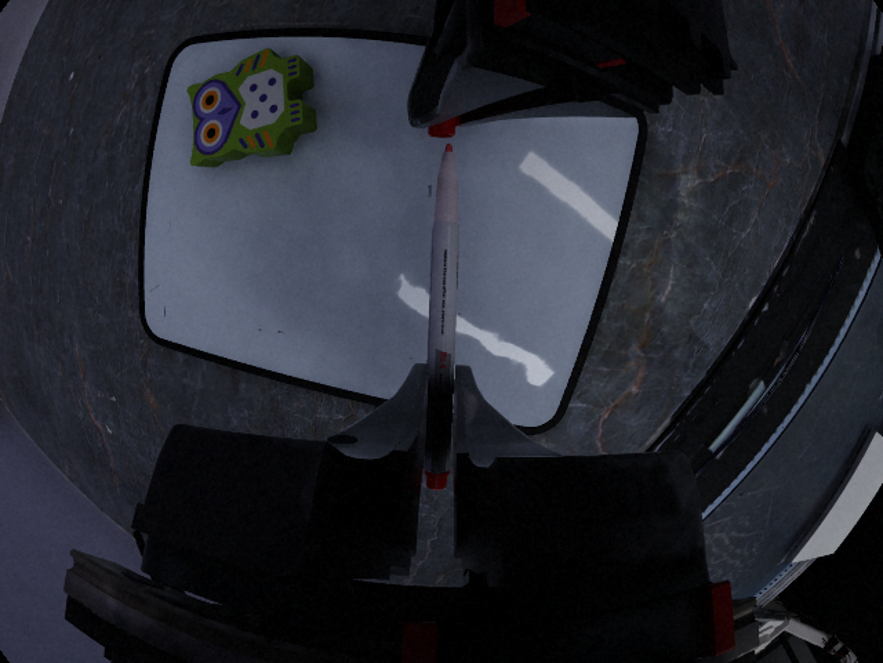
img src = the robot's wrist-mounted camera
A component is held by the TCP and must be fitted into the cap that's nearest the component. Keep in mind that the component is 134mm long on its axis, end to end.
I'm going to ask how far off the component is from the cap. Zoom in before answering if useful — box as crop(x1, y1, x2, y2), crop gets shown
crop(380, 90, 520, 230)
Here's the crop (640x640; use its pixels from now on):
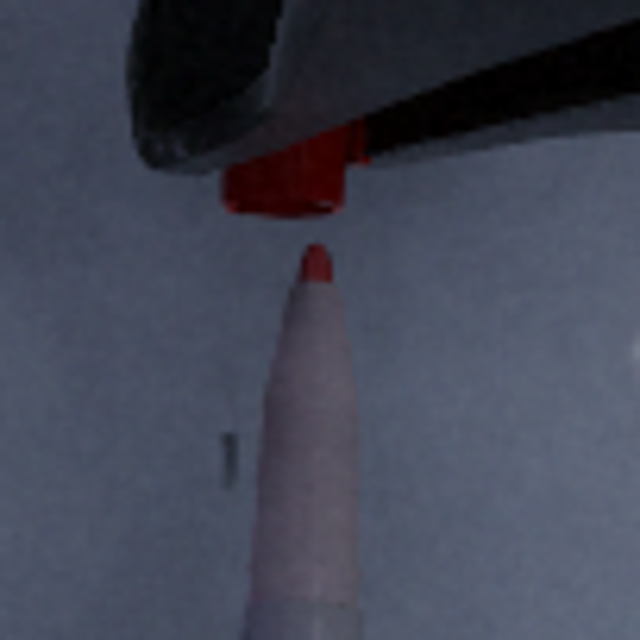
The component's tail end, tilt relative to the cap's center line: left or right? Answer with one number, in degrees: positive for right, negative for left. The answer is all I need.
0
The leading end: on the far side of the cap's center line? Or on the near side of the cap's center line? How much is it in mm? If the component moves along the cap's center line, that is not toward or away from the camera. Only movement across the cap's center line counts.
Can't tell exactly from this view: somewhere between 14 mm to the near side and 1 mm to the near side. I'd look again from closer, or from another side.
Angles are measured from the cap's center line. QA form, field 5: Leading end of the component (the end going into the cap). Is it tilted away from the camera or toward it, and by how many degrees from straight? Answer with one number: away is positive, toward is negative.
15°
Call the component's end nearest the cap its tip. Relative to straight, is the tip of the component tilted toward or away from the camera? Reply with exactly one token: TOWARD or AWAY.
AWAY
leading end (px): (317, 244)
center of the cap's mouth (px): (282, 208)
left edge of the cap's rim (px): (231, 207)
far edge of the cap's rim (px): (282, 216)
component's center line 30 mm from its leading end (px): (304, 580)
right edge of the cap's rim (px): (333, 210)
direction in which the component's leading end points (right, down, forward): [0.04, -1.00, -0.08]
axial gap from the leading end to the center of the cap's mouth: 4 mm
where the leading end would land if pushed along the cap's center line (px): (318, 202)
